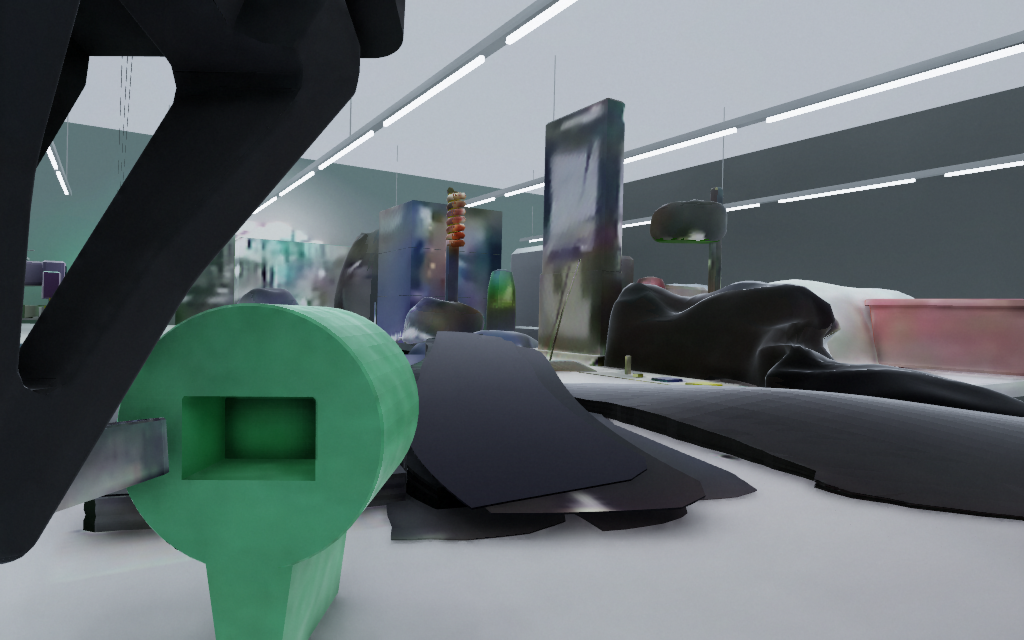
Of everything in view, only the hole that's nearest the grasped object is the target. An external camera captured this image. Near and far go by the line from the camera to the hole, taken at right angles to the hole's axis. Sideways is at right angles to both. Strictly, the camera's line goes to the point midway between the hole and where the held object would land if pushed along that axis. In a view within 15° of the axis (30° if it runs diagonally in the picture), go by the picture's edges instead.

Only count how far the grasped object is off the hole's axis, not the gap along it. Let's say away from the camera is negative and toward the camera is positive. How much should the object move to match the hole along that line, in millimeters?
+12.6 mm
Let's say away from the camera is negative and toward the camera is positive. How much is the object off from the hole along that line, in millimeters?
-12.6 mm
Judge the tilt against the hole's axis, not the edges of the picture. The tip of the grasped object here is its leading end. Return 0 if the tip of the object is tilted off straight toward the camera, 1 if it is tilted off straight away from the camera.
1
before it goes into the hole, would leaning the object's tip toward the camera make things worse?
no
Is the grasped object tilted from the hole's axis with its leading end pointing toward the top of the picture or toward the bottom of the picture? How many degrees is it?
down, 4°
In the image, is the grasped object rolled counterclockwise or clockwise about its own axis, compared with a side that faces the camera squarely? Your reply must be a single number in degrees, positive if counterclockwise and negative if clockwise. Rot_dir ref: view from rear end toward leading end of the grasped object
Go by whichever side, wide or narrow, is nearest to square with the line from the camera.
-5
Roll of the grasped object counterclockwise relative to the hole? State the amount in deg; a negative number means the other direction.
6
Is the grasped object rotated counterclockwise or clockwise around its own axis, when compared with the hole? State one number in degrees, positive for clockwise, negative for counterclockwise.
-6
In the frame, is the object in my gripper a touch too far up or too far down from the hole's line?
up
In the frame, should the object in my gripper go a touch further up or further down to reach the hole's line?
down
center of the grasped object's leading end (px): [138, 445]
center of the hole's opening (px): [248, 438]
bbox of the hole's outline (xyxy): [181, 396, 315, 480]
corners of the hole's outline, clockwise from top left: [181, 396], [315, 397], [315, 480], [181, 479]
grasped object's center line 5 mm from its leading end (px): [118, 450]
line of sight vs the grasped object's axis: 31°
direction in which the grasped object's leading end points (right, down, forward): [-0.01, 0.08, 1.00]
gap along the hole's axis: 7.6 mm
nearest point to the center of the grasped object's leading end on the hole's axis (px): [227, 448]
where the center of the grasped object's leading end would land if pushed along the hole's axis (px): [166, 436]
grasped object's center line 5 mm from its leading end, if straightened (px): [117, 453]
